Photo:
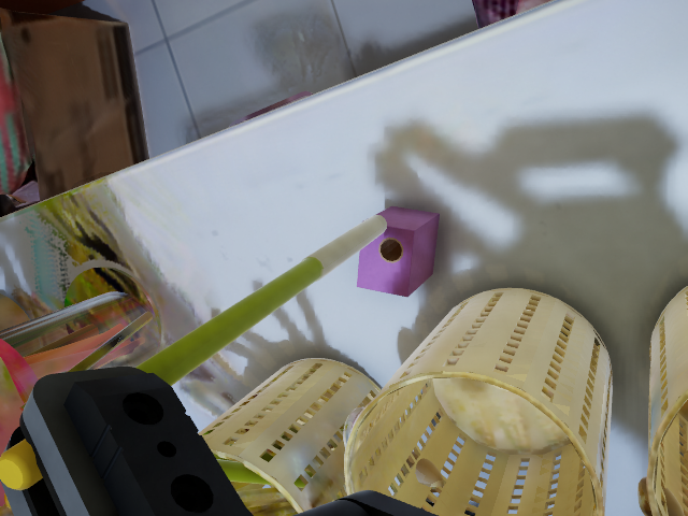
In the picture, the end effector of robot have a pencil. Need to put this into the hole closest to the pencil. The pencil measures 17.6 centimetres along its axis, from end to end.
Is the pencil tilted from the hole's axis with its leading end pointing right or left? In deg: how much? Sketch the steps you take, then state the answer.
Leading end at [378, 223]
50 mm back along its center line: [327, 258]
If it were straight, that would be at [323, 254]
The difference has a component of 4.1 px right
At about 3.0 px/mm, that's 4.1 / 3.0 = 1.4 mm
Its back end leans asin(1.4 / 50) = 2° that way, so its leading end points left
Final answer: 2 degrees left
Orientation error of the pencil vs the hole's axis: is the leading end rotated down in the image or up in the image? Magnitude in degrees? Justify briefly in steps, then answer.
Leading end at [378, 223]
50 mm back along its center line: [327, 258]
If it were straight, that would be at [323, 254]
The difference has a component of 3.5 px down in the image
At about 3.16 px/mm, that's 3.5 / 3.16 = 1.1 mm
Its back end leans asin(1.1 / 50) = 1° that way, so its leading end points up in the image
Final answer: 1 degree up
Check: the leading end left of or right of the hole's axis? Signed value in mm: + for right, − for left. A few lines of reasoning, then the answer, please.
Leading end at [378, 223], hole at [391, 250]
Gap along the axis ≈ 20.4 mm
Pushed straight in, it lands at [396, 213]
Its miss has a component of 4.8 px right
Scale that way ≈ 2.4 px/mm
Offset = 4.8 / 2.4 = 2.0 mm
Final answer: 2.0
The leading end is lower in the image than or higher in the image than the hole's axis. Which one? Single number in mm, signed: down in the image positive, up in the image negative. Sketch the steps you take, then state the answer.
Leading end at [378, 223], hole at [391, 250]
Gap along the axis ≈ 20.4 mm
Pushed straight in, it lands at [396, 213]
Its miss has a component of 36.9 px up in the image
Scale that way ≈ 2.46 px/mm
Offset = 36.9 / 2.46 = 15.0 mm
Final answer: -15.0
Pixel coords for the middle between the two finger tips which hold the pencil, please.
[87, 441]
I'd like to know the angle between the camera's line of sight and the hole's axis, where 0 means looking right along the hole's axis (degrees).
23
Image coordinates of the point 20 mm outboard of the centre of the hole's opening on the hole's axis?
[373, 262]
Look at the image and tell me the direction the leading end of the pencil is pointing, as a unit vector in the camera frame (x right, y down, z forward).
[0.36, -0.26, 0.90]
